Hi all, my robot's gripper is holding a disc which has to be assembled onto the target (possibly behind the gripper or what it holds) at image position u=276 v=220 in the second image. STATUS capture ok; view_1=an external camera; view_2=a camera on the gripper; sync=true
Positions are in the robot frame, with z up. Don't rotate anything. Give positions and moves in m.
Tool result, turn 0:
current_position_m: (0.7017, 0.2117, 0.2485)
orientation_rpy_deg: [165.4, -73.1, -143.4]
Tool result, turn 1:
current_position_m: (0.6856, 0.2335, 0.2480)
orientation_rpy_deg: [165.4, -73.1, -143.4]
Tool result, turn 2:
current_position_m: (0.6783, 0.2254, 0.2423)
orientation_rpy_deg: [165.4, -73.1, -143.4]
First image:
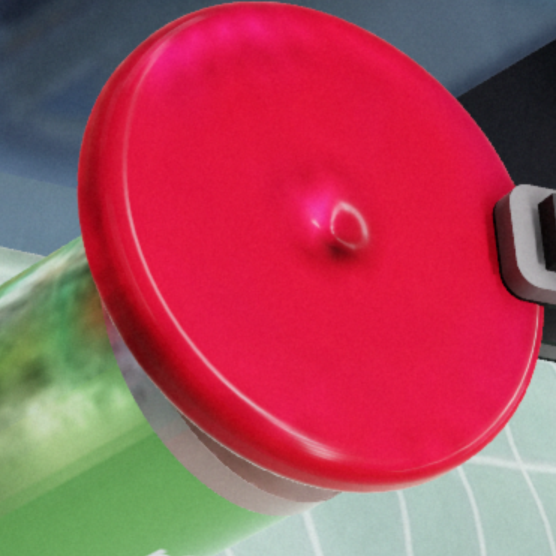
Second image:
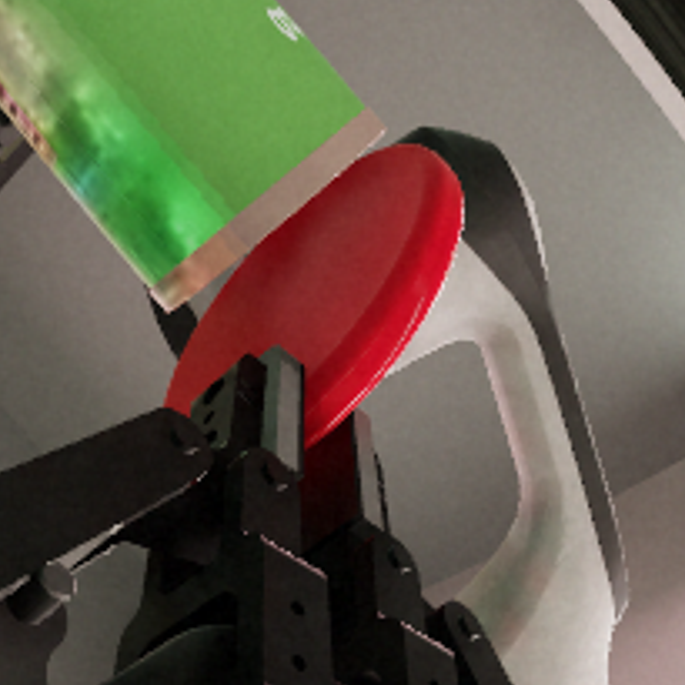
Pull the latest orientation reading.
[165.4, -73.1, -143.4]
